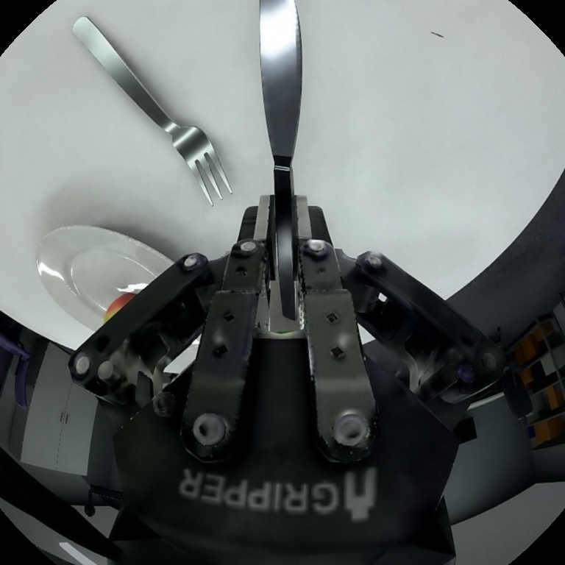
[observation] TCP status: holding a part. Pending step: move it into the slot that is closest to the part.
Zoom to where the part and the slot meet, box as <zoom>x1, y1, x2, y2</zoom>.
<zoom>240, 280, 340, 380</zoom>
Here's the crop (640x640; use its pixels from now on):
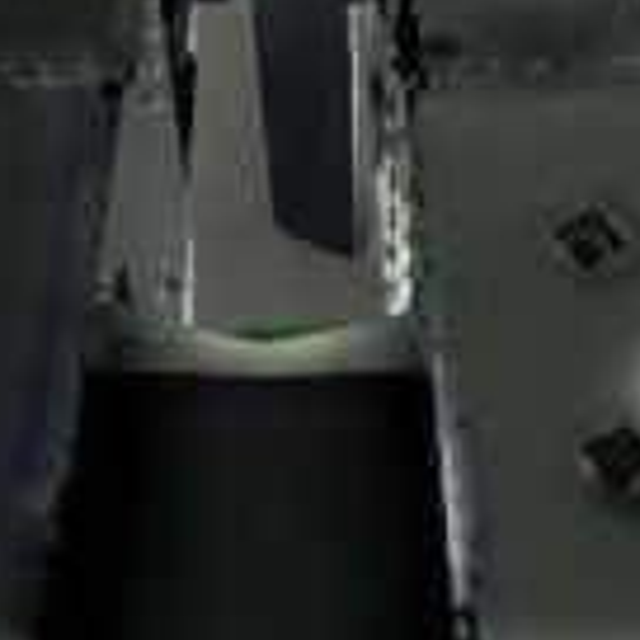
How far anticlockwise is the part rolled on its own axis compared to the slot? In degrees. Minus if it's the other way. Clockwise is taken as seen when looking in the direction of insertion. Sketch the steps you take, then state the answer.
Across its leading end, its midline runs from (279, 219) to (364, 254)
Matched to the slot, that would run from (273, 238) to (369, 235)
So it's rolled about 29° clockwise
=> -29
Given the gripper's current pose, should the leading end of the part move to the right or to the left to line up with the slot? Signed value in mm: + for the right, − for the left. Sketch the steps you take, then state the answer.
Leading end at (321, 237), slot at (291, 346)
Gap along the axis ≈ 27.8 mm
Pushed straight in, it lands at (321, 347)
Its miss has a component of 29.2 px to the right
Scale that way ≈ 7.72 px/mm
Offset = 29.2 / 7.72 = 3.8 mm
=> -3.8
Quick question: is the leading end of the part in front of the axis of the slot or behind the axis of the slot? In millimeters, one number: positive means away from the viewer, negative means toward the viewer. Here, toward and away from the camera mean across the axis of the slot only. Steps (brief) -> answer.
Leading end at (321, 237), slot at (291, 346)
Gap along the axis ≈ 27.8 mm
Pushed straight in, it lands at (321, 347)
Its miss has a component of 1.4 px toward the viewer
Scale that way ≈ 6.81 px/mm
Offset = 1.4 / 6.81 = 0.2 mm
=> -0.2
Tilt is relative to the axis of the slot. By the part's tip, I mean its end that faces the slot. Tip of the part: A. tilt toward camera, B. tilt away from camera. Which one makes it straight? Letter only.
B
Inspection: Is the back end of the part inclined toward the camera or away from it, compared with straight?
The back end is inclined 5° away from the camera.
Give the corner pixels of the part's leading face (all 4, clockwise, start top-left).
(285, 209), (370, 244), (358, 264), (272, 229)
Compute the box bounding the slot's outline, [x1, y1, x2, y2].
[242, 328, 341, 365]
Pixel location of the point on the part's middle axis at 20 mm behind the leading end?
(318, 125)
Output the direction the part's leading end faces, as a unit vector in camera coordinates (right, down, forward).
[0.04, 0.69, 0.72]
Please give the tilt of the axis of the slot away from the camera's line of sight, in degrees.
27
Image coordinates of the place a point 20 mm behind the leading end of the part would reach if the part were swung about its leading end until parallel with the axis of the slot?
(321, 137)
